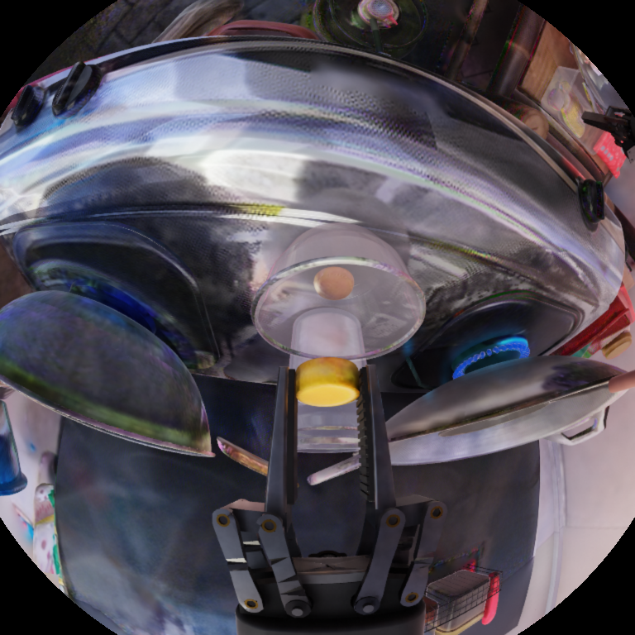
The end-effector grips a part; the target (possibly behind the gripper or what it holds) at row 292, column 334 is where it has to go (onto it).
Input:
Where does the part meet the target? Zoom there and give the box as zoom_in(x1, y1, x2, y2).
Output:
zoom_in(230, 260, 400, 430)
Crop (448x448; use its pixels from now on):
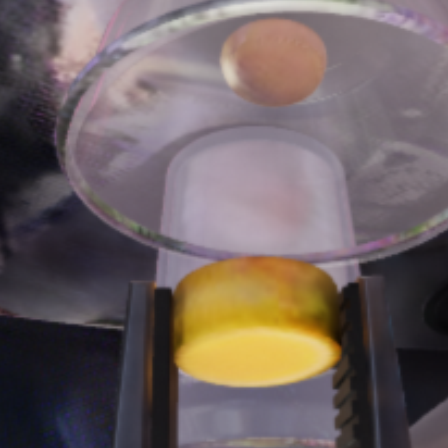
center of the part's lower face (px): (255, 294)
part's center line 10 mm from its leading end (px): (256, 340)
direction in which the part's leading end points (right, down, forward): [0.01, -0.77, 0.63]
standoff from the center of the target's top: 46.4 mm
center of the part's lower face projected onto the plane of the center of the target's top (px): (254, 105)
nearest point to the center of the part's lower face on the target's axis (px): (281, 279)
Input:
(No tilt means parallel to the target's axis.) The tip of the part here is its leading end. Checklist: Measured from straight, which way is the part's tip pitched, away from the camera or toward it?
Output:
The tip is pitched 5° away from the camera.
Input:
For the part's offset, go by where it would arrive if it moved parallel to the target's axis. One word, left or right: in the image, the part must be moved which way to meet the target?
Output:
right
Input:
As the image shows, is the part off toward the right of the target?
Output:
No
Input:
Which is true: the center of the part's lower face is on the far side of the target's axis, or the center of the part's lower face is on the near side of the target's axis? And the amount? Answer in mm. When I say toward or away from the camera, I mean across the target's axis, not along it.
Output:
far side, 7.1 mm
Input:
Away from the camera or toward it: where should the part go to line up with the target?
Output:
Toward it
